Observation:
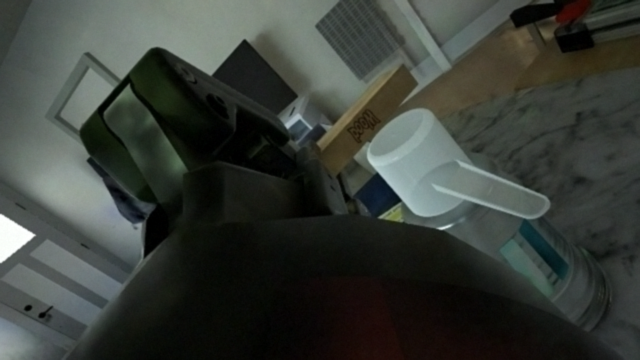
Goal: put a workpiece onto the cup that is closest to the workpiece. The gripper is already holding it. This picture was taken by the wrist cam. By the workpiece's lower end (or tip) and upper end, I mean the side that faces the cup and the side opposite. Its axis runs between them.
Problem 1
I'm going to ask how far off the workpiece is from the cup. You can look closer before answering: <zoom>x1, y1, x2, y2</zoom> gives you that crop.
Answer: <zoom>290, 40, 460, 210</zoom>
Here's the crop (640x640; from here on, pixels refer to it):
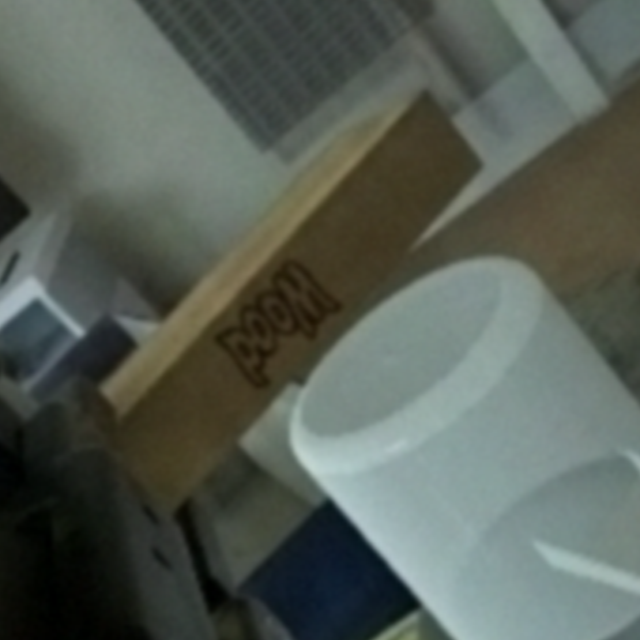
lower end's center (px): (286, 350)
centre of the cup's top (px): (396, 349)
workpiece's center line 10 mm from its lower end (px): (243, 301)
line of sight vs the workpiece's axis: 74.4°
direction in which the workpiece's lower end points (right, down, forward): [0.68, 0.68, 0.28]
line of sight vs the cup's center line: 66.7°
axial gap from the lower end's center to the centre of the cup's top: 12 mm
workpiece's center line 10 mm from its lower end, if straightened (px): (244, 302)
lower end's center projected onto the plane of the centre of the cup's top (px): (336, 407)
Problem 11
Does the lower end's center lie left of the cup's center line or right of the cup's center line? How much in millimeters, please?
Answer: left, 12 mm
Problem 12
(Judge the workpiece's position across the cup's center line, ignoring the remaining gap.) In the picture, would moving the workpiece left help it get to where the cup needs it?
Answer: No
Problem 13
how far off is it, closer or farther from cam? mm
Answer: closer, 2 mm
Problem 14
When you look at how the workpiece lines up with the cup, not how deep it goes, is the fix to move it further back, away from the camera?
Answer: Yes
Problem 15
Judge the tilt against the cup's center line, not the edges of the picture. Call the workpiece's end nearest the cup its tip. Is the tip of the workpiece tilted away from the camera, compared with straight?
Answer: No
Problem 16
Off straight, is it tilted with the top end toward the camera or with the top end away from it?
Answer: Top away
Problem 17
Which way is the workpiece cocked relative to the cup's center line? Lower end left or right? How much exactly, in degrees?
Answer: right, 0.3°
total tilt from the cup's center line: 4.4°
